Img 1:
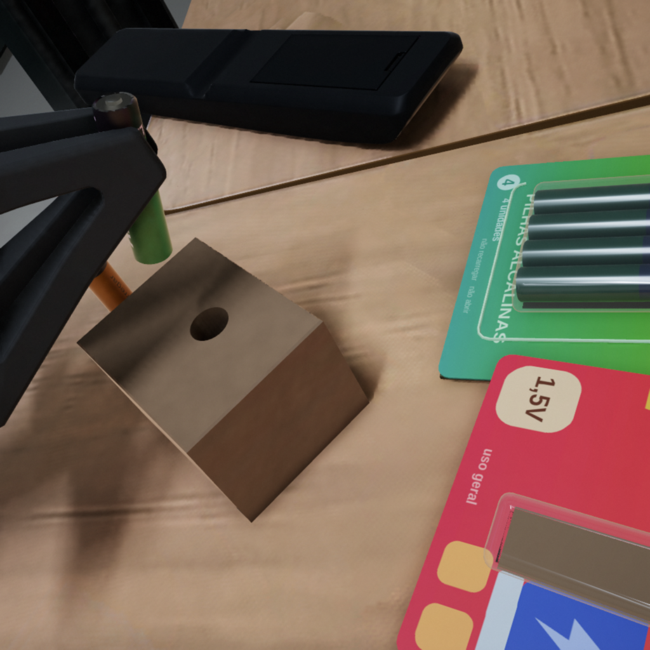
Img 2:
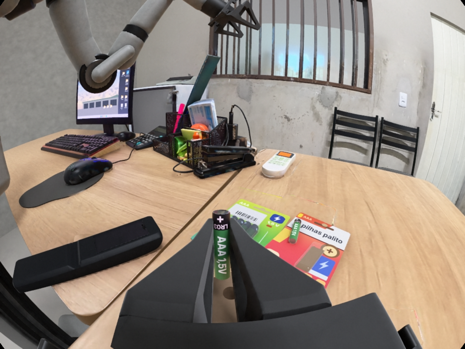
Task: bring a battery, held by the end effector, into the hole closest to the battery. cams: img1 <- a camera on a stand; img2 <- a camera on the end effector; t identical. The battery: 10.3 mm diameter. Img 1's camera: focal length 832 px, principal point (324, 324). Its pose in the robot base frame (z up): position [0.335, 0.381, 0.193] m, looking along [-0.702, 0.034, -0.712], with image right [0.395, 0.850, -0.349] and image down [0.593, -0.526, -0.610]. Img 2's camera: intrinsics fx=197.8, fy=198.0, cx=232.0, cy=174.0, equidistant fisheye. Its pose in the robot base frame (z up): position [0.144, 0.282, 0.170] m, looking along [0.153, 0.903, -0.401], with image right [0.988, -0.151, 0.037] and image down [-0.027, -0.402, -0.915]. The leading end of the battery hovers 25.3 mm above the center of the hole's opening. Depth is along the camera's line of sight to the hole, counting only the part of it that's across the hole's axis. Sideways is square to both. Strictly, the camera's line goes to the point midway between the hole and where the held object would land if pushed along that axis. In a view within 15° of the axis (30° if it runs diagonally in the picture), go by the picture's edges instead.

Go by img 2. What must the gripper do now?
Tilt the battery's rear end 2 degrees right and 18 degrees to the near side, pivoting on its bottom. Shift the battery 6.1 mm right and 2.5 mm to the far side. Then slide it straight in.
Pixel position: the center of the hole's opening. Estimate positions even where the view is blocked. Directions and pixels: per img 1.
(209, 323)
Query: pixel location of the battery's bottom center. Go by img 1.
(153, 253)
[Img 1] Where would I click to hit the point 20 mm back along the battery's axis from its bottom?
(136, 188)
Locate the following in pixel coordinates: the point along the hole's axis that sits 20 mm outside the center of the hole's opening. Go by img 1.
(174, 277)
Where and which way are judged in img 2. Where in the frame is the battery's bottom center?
(222, 275)
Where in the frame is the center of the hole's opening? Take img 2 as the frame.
(230, 293)
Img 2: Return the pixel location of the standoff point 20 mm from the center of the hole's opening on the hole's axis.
(231, 277)
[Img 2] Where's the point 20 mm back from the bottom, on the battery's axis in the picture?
(221, 248)
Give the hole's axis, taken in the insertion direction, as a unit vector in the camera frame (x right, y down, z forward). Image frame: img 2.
[-0.04, 0.92, 0.40]
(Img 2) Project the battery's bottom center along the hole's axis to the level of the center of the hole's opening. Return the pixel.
(222, 295)
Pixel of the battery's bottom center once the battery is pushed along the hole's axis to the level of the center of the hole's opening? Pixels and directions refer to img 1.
(197, 313)
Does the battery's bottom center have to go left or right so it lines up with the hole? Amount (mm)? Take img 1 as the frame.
0.8 mm right
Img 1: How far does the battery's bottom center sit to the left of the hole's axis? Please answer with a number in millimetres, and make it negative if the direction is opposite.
0.8
